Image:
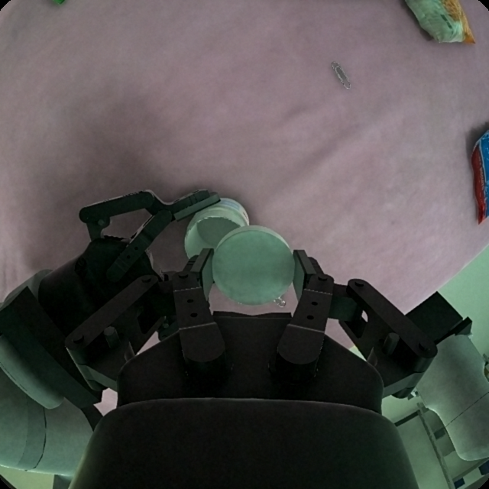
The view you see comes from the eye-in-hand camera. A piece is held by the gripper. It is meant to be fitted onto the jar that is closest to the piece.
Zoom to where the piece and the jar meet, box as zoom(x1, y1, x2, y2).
zoom(150, 120, 390, 360)
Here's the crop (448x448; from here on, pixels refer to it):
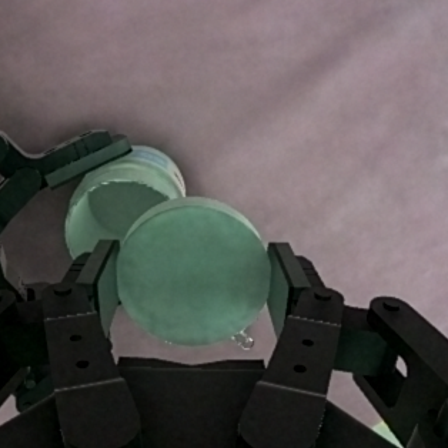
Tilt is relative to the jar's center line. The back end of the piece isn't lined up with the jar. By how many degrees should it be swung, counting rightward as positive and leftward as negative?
+4°
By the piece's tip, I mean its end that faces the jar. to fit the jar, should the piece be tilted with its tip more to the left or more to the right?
left
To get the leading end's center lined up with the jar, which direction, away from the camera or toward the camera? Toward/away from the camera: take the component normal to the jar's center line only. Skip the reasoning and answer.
Toward
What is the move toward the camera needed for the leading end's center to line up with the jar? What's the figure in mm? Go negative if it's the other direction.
7.5
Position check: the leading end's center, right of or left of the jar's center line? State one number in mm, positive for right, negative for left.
26.8
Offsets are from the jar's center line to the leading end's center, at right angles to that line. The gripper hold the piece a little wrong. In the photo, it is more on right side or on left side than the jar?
Right side
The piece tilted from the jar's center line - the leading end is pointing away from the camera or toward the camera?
Away
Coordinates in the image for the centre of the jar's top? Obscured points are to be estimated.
(122, 235)
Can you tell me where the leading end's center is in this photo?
(192, 266)
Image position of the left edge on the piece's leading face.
(119, 259)
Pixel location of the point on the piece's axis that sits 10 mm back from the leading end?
(192, 278)
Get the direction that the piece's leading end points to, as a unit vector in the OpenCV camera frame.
[0.05, -0.35, 0.94]
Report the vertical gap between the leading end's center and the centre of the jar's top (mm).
7.6
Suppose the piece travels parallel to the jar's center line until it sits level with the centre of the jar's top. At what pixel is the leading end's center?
(191, 256)
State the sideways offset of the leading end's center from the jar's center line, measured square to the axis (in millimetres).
27.8
